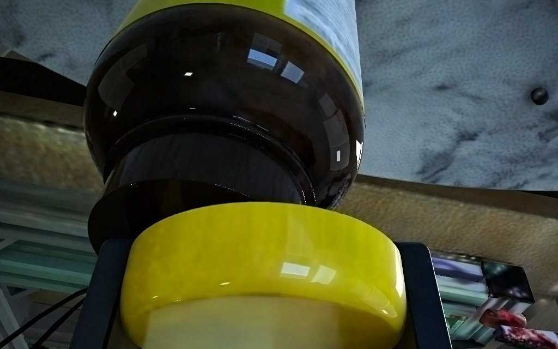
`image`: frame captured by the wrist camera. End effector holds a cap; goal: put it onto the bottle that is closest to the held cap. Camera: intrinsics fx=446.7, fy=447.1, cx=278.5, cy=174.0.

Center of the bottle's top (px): (195, 254)
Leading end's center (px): (265, 271)
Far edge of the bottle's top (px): (190, 306)
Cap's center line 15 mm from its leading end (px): (263, 343)
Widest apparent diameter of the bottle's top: 219 px
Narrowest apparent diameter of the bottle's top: 122 px
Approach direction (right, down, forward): [0.09, -0.70, 0.71]
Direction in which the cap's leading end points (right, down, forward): [0.02, -0.81, 0.59]
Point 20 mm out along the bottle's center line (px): (173, 338)
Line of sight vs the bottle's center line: 57 degrees
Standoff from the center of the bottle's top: 5.1 mm
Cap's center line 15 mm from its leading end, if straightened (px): (257, 338)
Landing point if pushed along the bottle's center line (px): (268, 251)
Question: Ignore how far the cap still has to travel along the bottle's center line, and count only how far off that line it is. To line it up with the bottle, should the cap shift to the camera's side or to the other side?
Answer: the other side
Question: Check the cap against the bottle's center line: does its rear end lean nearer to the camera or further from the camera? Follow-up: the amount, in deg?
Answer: Further, 9 degrees
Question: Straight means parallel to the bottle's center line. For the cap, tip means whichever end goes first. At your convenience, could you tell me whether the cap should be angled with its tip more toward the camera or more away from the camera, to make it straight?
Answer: Away
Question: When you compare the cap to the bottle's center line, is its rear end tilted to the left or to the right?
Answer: Right
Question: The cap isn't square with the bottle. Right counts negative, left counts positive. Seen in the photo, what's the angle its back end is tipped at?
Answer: -6°
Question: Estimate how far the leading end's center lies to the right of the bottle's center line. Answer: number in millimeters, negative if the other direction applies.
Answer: 16.0
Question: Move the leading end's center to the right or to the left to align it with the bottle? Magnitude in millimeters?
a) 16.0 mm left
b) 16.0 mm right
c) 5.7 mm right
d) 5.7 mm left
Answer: a
